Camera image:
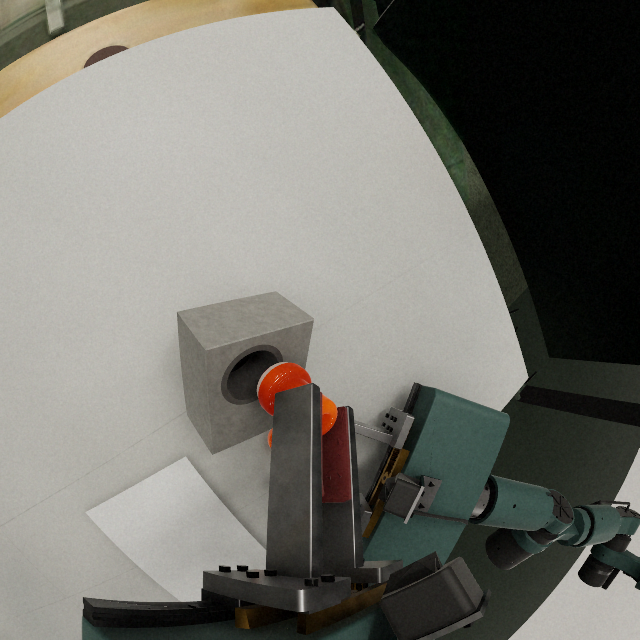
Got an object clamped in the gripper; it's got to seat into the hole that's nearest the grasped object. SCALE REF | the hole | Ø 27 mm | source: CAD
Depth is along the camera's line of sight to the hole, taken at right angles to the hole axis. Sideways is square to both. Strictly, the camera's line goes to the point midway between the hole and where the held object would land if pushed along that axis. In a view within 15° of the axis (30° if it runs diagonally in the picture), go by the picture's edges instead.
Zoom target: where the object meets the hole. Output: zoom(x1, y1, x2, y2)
zoom(190, 320, 330, 460)
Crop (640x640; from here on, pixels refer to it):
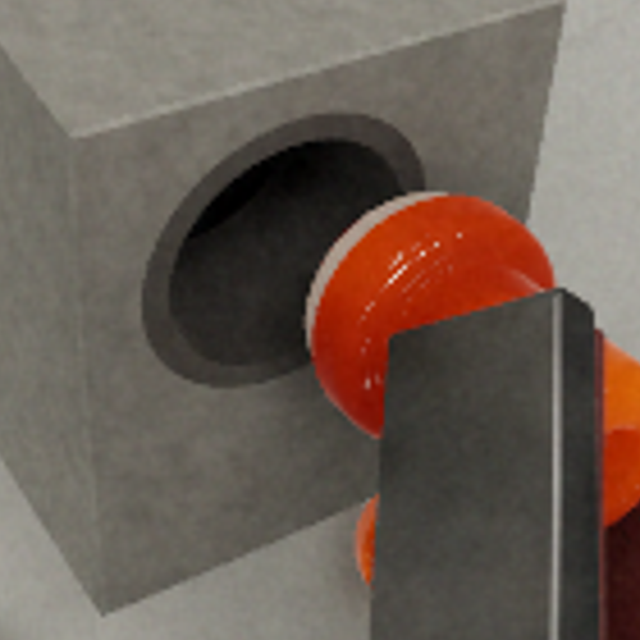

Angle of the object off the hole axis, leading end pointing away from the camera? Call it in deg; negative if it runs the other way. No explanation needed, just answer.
11

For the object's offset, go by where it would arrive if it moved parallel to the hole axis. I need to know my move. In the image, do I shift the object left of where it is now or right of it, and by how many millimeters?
Left of it, 5.6 mm

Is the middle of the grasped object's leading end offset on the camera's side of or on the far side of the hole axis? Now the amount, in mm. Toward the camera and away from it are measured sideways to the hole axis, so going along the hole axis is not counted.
far side, 10.7 mm

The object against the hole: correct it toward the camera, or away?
toward the camera

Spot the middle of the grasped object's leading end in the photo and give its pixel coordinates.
x=395, y=286

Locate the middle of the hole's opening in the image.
x=289, y=256

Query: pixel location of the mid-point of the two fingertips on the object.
x=578, y=380

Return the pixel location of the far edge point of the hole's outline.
x=348, y=314

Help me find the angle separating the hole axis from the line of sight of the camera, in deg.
50°

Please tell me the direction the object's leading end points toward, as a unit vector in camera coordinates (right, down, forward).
[-0.62, -0.31, 0.72]

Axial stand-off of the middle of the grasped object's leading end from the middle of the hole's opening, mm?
3.6 mm

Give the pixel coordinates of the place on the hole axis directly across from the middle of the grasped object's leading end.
x=309, y=277

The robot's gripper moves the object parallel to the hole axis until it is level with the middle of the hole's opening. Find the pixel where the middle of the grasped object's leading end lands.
x=375, y=266
